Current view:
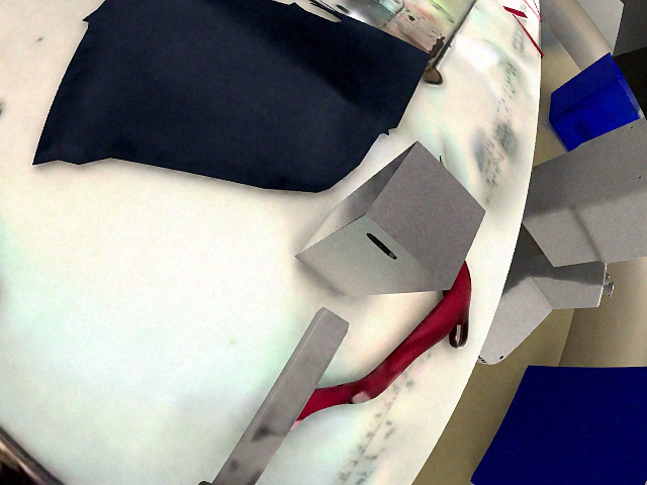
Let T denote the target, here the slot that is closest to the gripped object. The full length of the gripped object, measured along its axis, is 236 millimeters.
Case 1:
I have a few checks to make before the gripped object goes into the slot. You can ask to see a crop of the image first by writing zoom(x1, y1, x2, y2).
zoom(200, 170, 460, 430)
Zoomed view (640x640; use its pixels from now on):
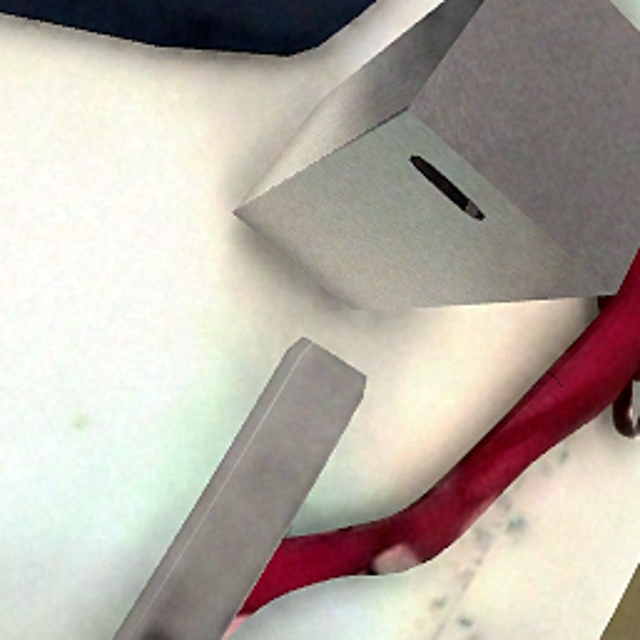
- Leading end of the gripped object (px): (335, 357)
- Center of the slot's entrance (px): (447, 188)
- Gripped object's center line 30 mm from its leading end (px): (209, 571)
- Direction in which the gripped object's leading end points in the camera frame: [0.49, -0.79, 0.36]
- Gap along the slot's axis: 26.7 mm
